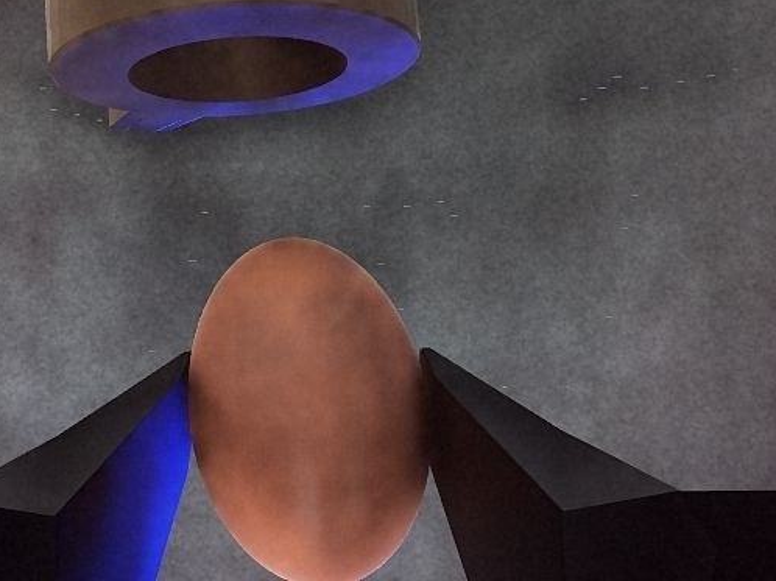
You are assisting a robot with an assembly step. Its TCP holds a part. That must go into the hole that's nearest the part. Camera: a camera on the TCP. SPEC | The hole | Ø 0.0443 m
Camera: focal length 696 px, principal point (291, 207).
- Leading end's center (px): (280, 242)
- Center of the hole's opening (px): (239, 74)
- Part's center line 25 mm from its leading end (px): (301, 368)
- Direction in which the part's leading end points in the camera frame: [-0.17, -0.92, 0.35]
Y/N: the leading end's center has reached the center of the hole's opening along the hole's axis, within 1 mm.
No
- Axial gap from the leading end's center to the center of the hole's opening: 34.8 mm
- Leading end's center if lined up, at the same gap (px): (252, 244)
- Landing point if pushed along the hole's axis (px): (266, 71)
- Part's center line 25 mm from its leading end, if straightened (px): (290, 370)
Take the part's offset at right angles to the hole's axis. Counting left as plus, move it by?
5.6 mm
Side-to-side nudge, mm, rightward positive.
-5.6 mm
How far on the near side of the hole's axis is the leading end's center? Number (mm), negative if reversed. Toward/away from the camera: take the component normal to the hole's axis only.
0.5
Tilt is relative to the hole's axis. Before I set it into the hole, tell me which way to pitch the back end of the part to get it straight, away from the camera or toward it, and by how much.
Away from the camera by 15°
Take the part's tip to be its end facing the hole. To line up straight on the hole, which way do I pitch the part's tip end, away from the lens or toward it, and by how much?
Toward the lens, 15°
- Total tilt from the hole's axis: 16°
